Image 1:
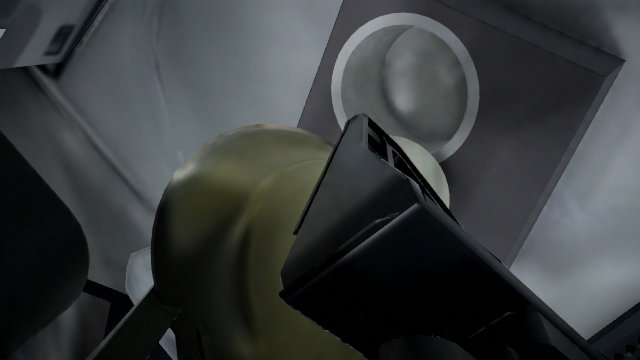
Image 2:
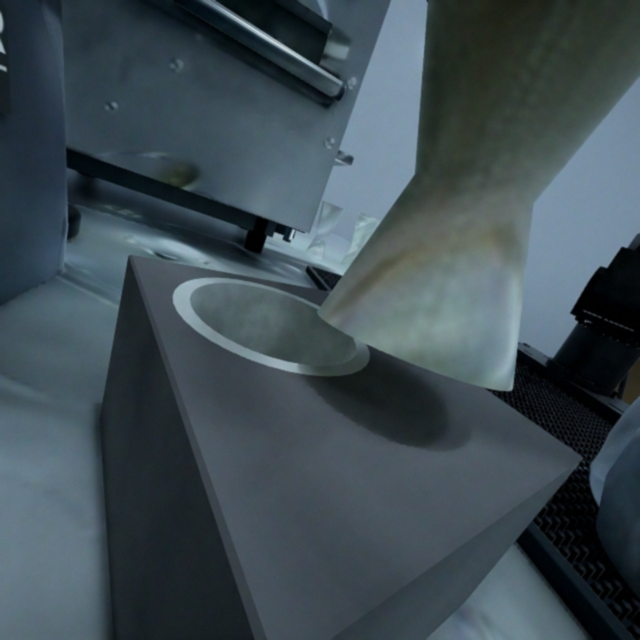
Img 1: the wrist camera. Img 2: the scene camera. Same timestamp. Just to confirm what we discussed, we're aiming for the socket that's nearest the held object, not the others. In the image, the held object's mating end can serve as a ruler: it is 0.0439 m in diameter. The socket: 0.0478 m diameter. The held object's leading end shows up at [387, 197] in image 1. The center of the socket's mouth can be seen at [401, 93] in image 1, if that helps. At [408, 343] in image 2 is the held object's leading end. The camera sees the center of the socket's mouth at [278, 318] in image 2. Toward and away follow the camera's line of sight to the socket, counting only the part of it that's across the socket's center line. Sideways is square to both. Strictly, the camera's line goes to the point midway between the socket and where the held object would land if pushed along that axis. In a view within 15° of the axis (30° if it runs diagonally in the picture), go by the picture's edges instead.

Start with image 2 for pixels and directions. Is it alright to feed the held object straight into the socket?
Not yet. Swing the held object's back end 3° right and 9° toward the camera, pivoting on its leading end. Shift the held object 33 mm left and 13 mm away from the camera. Then push it straight in.
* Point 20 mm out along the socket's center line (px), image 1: [379, 101]
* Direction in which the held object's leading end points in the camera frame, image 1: [0.34, -0.13, 0.93]
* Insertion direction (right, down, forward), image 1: [0.47, -0.23, 0.85]
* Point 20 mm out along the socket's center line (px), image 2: [302, 251]
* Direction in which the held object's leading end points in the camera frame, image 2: [-0.33, 0.93, 0.15]
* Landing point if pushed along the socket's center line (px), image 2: [386, 386]
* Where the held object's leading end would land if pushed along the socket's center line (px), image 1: [399, 189]
